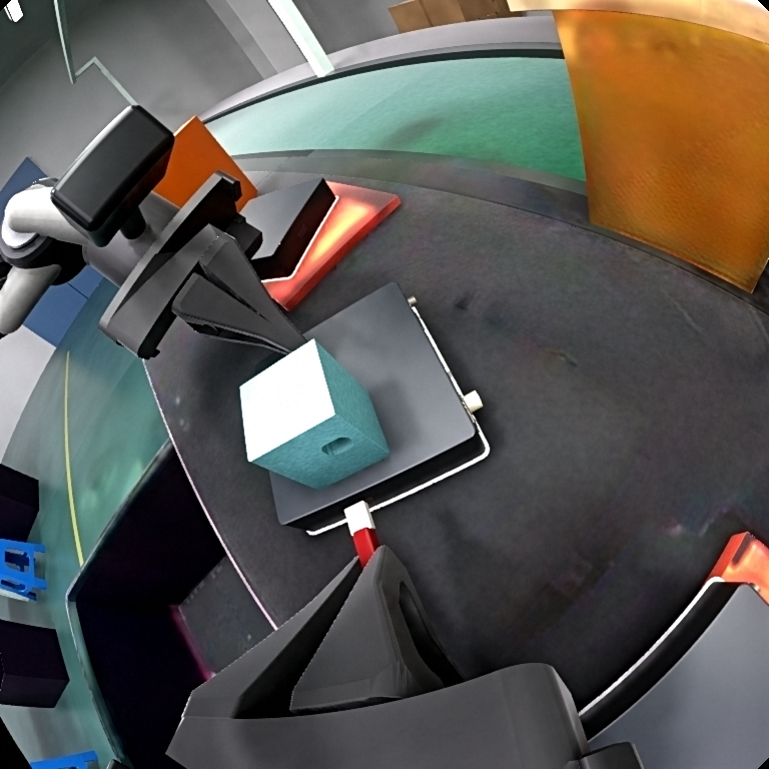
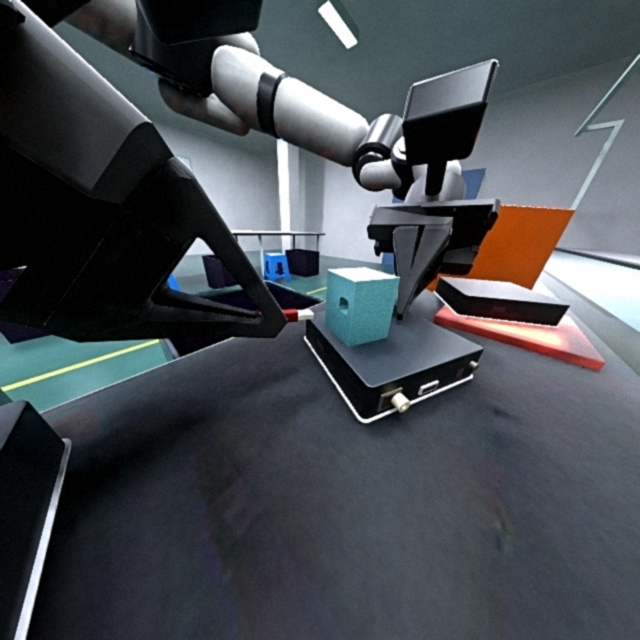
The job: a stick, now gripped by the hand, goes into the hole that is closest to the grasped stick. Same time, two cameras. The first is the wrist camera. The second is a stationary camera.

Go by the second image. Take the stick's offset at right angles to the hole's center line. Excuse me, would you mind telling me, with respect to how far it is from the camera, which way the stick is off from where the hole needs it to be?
Too far from the camera
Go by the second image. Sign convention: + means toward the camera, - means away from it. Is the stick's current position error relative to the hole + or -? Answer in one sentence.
The error is -.
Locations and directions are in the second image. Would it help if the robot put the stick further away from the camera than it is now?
No
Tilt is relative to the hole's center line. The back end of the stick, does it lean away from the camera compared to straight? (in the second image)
No
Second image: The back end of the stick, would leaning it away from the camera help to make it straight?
Yes
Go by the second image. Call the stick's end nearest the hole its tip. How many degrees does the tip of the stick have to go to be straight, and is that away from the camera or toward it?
3°, toward the camera
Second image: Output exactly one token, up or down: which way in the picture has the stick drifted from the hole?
down
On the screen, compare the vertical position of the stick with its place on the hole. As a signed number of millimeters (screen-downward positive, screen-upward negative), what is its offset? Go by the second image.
+2.6 mm
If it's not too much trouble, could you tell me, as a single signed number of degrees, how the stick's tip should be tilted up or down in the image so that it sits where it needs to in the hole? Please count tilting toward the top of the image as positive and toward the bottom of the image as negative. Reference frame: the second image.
+4°
